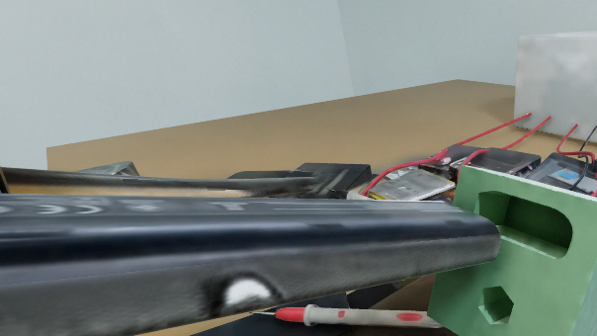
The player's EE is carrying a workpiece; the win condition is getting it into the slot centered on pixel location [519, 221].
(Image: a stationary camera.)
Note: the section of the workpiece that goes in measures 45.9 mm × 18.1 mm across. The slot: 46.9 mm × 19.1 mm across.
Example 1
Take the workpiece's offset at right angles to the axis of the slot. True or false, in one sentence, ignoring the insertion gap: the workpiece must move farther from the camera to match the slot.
False, it must not move farther from the camera.
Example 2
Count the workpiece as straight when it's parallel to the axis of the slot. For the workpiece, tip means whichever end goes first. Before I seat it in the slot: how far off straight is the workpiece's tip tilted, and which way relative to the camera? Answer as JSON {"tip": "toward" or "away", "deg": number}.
{"tip": "toward", "deg": 4}
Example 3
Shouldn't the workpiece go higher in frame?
Yes
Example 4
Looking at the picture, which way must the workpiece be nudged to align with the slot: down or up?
Up
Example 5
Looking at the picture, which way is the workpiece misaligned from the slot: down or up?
Down
